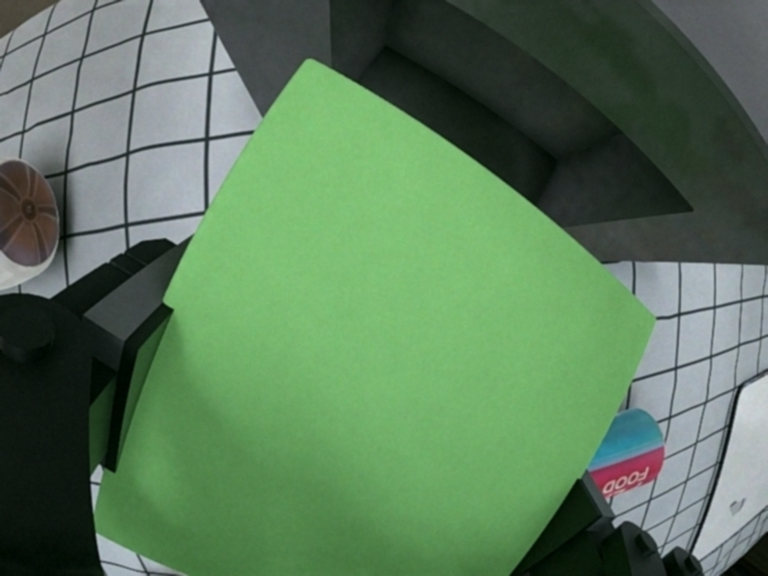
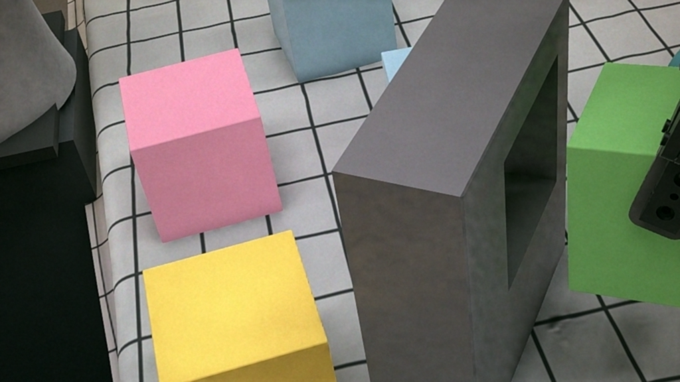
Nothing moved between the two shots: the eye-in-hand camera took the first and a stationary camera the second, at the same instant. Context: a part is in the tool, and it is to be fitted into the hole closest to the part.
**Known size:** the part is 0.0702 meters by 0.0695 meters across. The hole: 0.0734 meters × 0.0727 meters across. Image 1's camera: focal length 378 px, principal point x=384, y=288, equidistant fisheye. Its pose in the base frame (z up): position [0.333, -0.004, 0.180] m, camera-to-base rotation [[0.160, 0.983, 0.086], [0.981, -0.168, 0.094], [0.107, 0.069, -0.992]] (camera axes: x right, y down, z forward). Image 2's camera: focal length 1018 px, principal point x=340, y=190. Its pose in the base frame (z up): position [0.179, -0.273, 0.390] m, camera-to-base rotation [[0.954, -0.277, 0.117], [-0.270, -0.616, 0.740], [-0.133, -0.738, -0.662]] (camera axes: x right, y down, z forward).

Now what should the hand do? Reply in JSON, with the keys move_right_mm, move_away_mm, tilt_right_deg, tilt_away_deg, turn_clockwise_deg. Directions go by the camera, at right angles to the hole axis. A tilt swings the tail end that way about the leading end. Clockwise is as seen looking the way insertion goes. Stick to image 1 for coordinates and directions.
{"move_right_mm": -4.6, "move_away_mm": 0.0, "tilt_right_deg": -3, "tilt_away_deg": 3, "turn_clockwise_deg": -8}

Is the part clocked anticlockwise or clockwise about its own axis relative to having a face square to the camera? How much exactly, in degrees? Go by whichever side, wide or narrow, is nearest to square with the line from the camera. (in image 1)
18.3° clockwise
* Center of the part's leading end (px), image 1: x=438, y=224
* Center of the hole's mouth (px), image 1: x=466, y=136
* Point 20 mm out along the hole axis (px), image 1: x=423, y=207
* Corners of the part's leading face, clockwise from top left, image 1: x=308, y=53, x=659, y=318, x=481, y=287, x=292, y=174
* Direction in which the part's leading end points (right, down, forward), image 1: [0.47, -0.88, 0.05]
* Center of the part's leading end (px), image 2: x=586, y=174
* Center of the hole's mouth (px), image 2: x=533, y=172
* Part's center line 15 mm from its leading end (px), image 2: x=623, y=178
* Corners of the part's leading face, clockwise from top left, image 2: x=604, y=61, x=603, y=197, x=568, y=290, x=565, y=145
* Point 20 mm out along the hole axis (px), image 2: x=580, y=181
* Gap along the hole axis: 22 mm
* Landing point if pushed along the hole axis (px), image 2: x=536, y=164
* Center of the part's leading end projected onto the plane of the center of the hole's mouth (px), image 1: x=484, y=147
